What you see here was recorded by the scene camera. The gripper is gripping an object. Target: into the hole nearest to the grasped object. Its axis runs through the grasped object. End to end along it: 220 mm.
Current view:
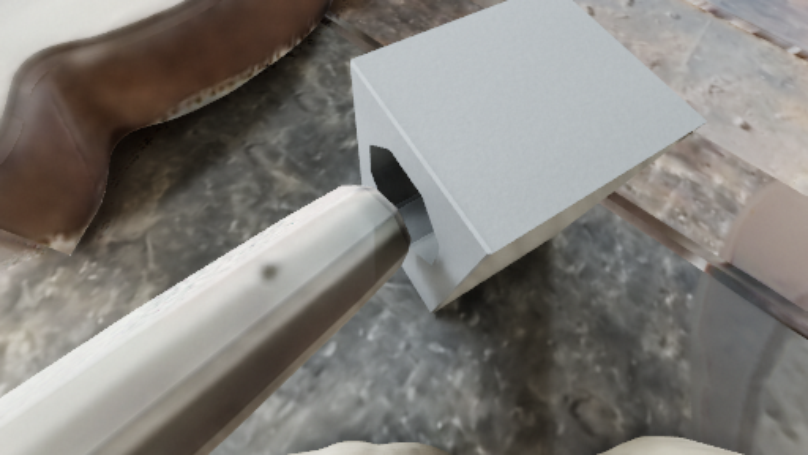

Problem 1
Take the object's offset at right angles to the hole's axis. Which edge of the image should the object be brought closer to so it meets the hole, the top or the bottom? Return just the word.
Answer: top
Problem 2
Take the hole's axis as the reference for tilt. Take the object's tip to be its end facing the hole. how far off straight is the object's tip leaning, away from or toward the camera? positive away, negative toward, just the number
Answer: +16°
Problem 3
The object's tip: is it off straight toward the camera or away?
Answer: Away, by 16°.
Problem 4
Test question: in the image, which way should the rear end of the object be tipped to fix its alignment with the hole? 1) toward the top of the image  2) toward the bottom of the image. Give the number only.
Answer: 1
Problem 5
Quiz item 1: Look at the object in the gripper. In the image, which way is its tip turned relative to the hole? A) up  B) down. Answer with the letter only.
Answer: A
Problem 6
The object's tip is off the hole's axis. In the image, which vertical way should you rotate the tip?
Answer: Down
